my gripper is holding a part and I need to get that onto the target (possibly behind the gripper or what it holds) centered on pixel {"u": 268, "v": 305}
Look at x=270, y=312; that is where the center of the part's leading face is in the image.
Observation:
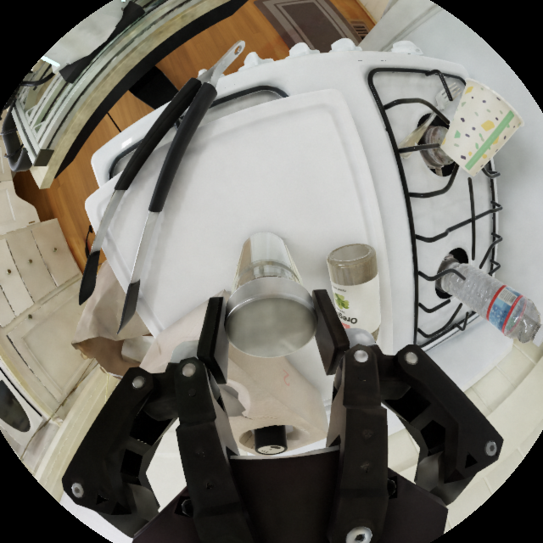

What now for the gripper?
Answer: Tilt the part's rear end 10.6 deg toward the camera, pivoting on its leading end. Then slide it straight on.
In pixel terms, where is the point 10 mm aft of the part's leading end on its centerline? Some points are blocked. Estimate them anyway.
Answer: x=271, y=327
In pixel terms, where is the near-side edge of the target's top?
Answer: x=265, y=272
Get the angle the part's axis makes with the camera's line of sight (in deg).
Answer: 43.6
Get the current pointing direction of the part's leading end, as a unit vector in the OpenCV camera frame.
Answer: [-0.07, -0.54, 0.84]
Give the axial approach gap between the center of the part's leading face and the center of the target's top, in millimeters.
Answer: 6.5
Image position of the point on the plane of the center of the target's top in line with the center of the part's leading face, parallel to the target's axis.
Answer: x=269, y=306
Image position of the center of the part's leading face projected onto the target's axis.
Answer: x=269, y=312
